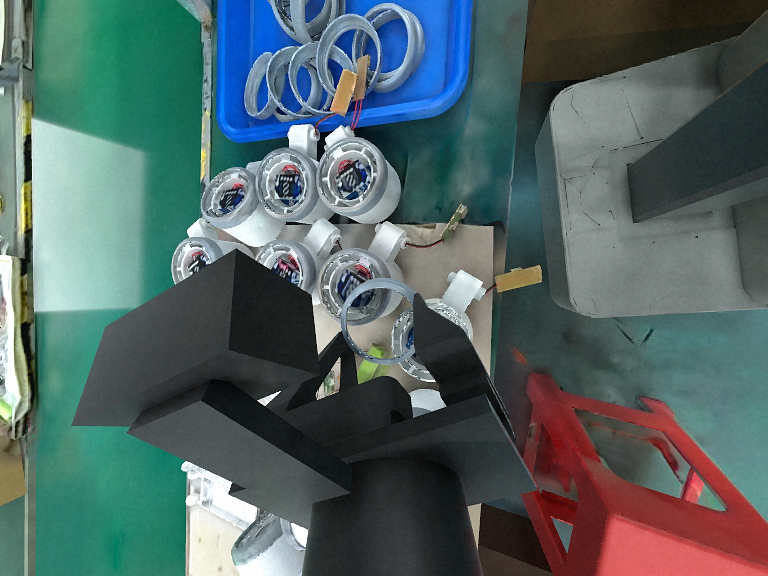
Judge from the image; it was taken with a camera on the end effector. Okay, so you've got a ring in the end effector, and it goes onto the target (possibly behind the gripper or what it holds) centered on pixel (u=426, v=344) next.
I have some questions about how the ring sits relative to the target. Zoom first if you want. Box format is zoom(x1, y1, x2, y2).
zoom(260, 180, 500, 420)
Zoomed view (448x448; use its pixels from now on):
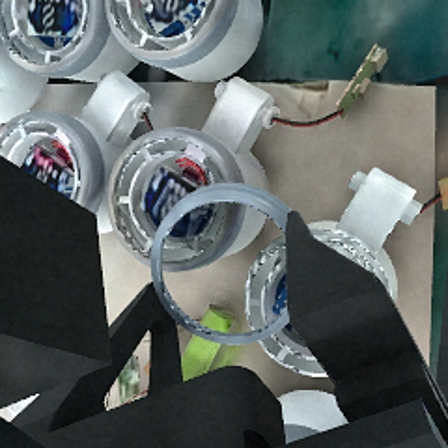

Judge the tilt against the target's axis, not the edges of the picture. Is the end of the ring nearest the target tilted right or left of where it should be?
left

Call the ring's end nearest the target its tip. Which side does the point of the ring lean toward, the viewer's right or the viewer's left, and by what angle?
The viewer's left, 8.5°

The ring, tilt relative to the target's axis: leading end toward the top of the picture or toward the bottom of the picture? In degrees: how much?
up, 7.2°

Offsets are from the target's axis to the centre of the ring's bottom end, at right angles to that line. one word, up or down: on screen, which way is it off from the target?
up

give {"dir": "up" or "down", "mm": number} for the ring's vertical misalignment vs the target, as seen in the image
{"dir": "up", "mm": 16.9}
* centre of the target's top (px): [311, 307]
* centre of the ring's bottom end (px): [231, 261]
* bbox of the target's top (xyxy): [245, 238, 382, 375]
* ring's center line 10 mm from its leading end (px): [226, 269]
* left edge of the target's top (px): [245, 302]
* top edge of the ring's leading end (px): [230, 182]
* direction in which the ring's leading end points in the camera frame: [0.19, -0.16, 0.97]
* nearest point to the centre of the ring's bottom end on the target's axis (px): [307, 312]
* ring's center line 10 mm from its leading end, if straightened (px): [222, 265]
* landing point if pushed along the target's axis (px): [238, 258]
